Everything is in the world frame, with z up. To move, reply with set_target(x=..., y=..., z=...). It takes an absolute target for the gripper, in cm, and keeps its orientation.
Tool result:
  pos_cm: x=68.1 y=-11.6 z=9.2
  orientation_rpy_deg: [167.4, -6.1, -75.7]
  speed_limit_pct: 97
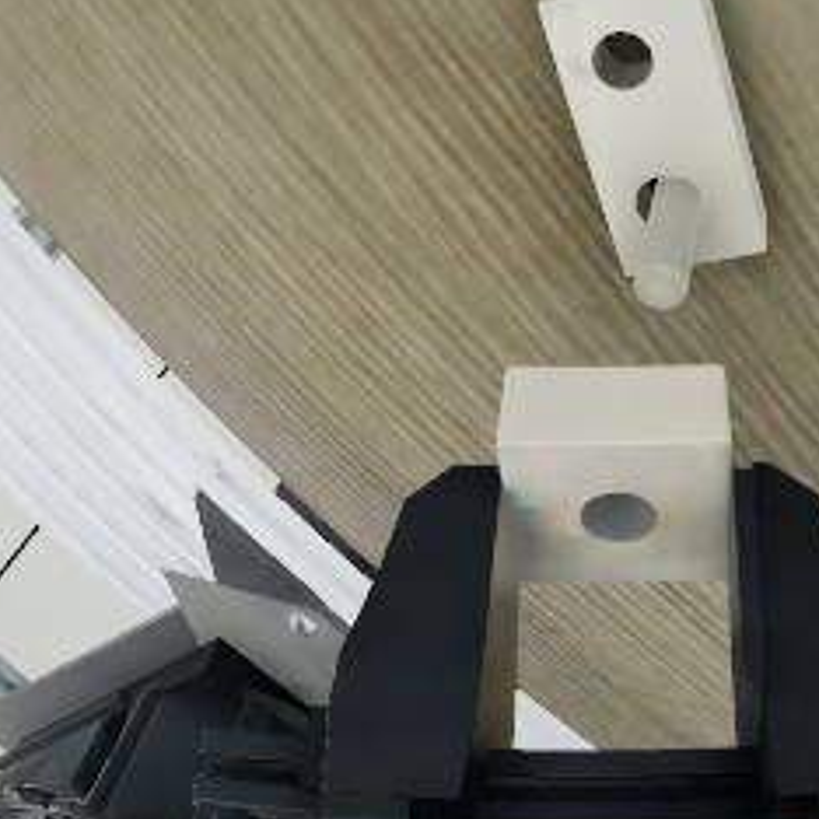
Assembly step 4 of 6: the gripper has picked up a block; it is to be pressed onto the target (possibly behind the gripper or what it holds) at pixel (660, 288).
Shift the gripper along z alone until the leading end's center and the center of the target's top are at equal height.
set_target(x=68.1, y=-11.6, z=5.9)

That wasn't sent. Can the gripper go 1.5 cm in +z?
set_target(x=68.1, y=-11.6, z=10.7)
